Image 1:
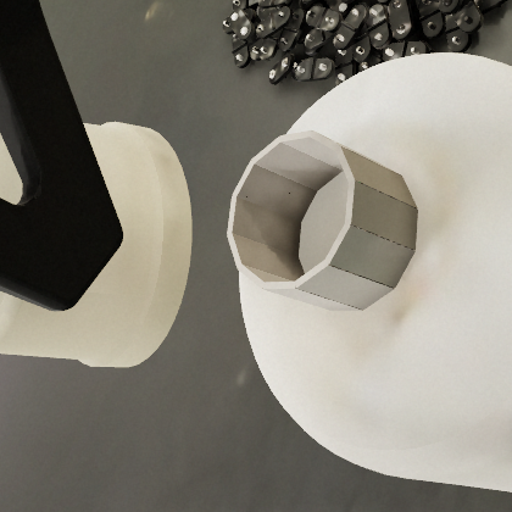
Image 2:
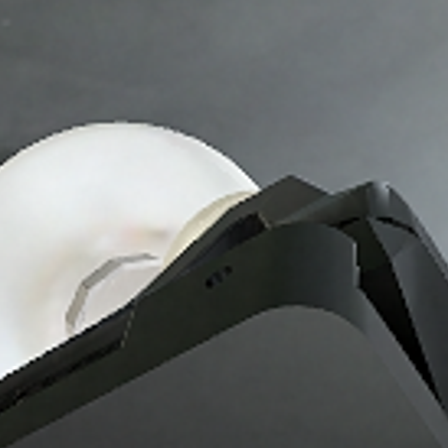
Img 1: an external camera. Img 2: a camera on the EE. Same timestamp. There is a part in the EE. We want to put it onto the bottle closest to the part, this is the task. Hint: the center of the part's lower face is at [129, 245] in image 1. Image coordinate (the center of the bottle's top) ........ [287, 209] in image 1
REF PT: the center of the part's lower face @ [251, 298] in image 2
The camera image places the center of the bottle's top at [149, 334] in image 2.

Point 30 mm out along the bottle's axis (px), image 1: [175, 164]
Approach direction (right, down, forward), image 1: [0.72, 0.29, 0.63]
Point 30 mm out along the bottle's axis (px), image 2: [175, 354]
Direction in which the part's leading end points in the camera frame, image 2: [-0.50, 0.06, 0.87]
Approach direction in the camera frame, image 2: [-0.31, 0.14, 0.94]
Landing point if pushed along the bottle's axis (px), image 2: [208, 282]
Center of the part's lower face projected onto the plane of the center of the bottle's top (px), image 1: [281, 293]
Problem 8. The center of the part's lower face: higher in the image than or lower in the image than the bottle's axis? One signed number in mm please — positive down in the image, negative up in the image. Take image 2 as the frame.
-10.8
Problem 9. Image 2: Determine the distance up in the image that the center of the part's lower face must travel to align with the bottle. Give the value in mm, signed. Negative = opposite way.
-10.8
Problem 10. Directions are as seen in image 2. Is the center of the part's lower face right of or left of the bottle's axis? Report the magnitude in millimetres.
Right, 12.6 mm
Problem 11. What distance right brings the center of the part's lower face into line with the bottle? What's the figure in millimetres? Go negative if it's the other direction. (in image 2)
-12.6
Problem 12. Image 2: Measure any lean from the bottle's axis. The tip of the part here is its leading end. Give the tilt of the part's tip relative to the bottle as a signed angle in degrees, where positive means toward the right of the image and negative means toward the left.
-12°
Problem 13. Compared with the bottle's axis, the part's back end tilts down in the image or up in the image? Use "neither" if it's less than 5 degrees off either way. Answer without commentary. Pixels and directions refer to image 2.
neither
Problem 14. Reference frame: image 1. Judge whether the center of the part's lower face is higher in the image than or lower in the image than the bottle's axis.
Lower
